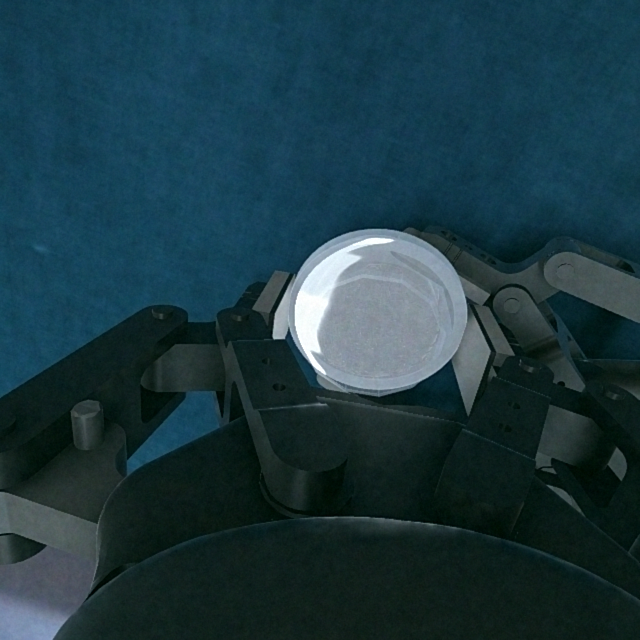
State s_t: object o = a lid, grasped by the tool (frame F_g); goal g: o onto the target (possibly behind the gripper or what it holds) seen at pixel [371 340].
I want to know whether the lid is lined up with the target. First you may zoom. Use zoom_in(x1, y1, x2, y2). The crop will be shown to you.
zoom_in(220, 60, 560, 400)
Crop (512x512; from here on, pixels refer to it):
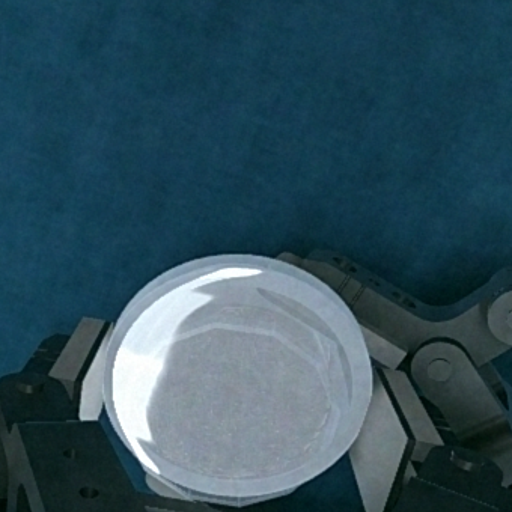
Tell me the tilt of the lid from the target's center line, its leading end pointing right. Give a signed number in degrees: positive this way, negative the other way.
0
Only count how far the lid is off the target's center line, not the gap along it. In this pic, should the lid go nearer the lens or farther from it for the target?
Farther
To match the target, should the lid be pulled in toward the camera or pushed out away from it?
Pushed out
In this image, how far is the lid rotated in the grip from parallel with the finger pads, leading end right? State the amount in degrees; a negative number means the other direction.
0
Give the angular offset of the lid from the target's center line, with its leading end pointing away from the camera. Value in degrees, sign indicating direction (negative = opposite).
-1
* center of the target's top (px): [228, 421]
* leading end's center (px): [234, 377]
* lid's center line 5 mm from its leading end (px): [233, 388]
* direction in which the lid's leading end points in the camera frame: [0.13, -0.52, 0.84]
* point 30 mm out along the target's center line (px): [222, 498]
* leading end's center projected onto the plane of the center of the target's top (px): [234, 370]
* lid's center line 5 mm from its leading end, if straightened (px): [233, 388]
